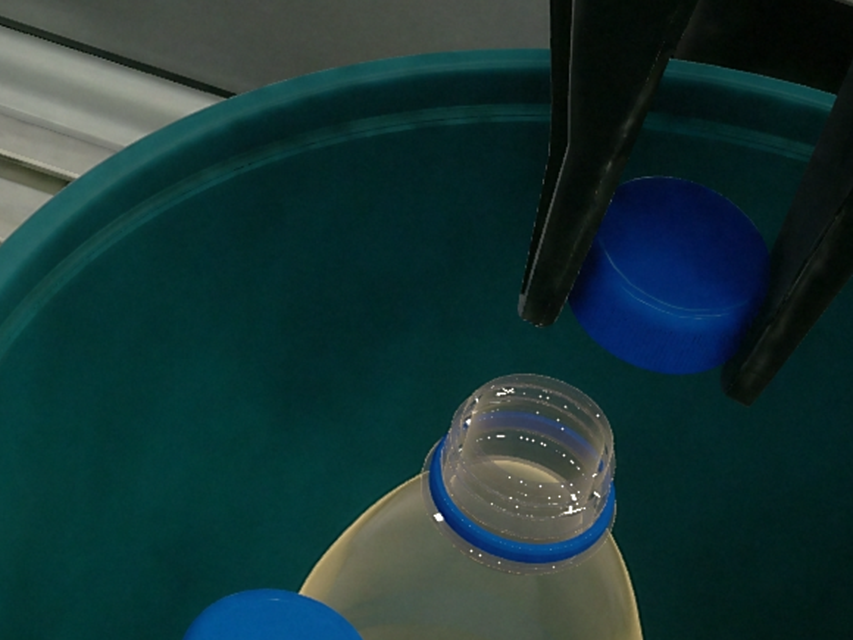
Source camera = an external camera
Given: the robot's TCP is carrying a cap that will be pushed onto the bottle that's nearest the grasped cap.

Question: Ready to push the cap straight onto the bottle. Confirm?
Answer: No. Swing the cap's tail end 4.8° left and 4.1° to the far side, pivoting on its bottom. Move the cap 11 mm left and 9 mm to the near side. Then slide it straight on.
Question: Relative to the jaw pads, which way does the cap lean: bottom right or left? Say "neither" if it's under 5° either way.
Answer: neither
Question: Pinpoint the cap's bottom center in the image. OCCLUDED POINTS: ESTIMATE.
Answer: [657, 296]
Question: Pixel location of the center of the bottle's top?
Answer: [538, 430]
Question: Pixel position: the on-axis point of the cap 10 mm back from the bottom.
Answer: [676, 257]
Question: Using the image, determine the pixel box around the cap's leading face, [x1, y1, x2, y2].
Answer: [563, 220, 750, 375]
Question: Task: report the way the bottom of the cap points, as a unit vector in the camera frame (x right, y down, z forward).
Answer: [-0.23, 0.62, 0.75]
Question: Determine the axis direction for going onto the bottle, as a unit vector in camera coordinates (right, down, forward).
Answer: [-0.17, 0.69, 0.70]
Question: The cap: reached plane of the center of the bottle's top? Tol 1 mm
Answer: no
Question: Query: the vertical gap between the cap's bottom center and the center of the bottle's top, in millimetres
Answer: 28
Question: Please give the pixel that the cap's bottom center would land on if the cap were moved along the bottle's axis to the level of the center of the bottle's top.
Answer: [617, 414]
